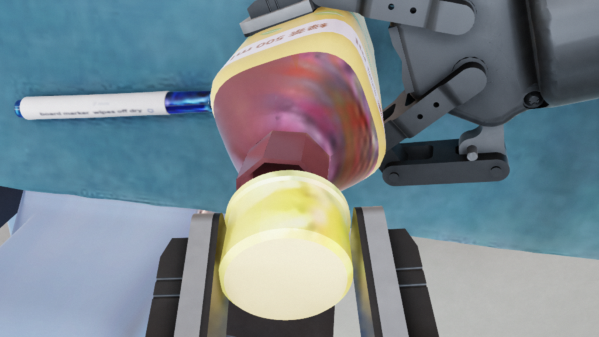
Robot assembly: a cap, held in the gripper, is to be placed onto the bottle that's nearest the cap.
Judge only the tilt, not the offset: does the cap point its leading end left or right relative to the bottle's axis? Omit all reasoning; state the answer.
Left

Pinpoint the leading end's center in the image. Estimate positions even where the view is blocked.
(287, 218)

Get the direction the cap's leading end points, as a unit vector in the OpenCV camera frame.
[-0.02, -0.56, 0.83]

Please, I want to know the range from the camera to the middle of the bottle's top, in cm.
14.0 cm

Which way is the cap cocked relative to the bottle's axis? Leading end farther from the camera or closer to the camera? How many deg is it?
5 deg closer

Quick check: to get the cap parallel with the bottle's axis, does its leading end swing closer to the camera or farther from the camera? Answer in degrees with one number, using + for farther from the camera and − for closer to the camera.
5

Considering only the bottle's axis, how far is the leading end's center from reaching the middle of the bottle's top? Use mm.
9.9 mm

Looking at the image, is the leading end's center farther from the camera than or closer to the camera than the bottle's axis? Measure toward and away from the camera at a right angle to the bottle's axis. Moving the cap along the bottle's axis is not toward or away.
Closer

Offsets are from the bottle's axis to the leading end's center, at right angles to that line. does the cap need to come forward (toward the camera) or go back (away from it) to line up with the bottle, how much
back, 0.9 mm

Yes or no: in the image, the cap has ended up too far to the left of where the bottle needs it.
No

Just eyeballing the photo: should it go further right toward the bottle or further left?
It should go further left.

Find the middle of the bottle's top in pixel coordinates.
(280, 199)

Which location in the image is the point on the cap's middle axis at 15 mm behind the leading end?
(288, 258)
